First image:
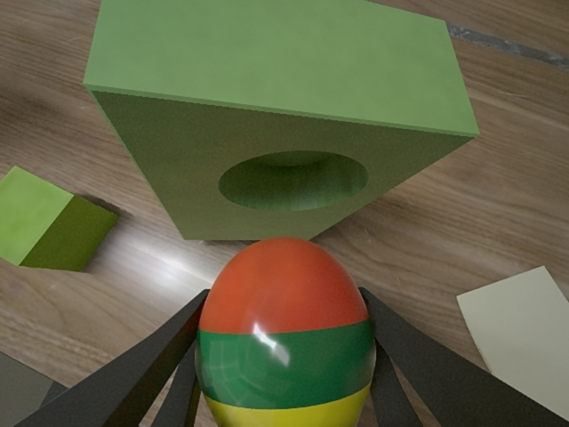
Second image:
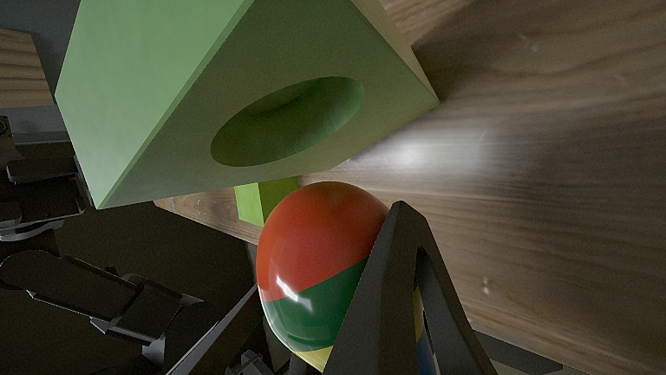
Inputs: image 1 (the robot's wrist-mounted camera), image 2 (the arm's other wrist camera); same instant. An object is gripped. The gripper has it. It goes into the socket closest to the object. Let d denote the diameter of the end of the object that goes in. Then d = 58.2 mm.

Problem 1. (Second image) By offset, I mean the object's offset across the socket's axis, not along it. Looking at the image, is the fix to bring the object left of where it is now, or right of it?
The fix is to bring it right.
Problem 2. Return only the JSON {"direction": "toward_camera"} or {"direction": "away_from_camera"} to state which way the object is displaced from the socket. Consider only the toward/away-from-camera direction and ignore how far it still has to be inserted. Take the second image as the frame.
{"direction": "away_from_camera"}
